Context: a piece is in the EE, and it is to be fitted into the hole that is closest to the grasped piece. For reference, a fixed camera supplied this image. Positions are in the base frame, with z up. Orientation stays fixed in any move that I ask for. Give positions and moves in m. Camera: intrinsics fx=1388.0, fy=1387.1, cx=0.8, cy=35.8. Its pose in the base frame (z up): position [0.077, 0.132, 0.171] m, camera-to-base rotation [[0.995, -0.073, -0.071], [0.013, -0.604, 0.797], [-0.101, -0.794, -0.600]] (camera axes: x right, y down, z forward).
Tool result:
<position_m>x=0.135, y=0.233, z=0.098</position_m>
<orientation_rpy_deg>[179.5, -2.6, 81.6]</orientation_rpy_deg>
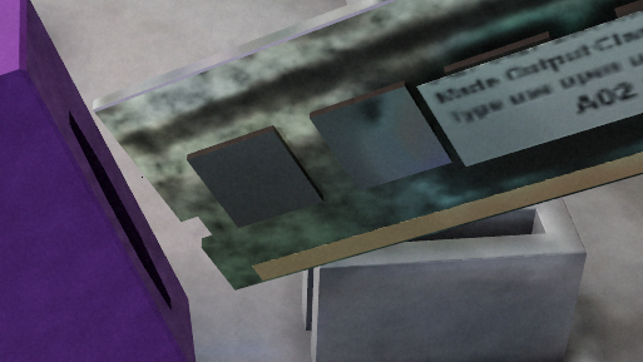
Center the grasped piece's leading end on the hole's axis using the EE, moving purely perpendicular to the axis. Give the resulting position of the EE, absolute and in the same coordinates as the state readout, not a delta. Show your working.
Now at x=0.135, y=0.233, z=0.098
Move by x=0.002, y=0.005, z=-0.005
x: 0.135 + 0.002 = 0.137
y: 0.233 + 0.005 = 0.238
z: 0.098 - 0.005 = 0.093
Final answer: x=0.137, y=0.238, z=0.093

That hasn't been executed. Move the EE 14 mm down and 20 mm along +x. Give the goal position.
x=0.155, y=0.233, z=0.084
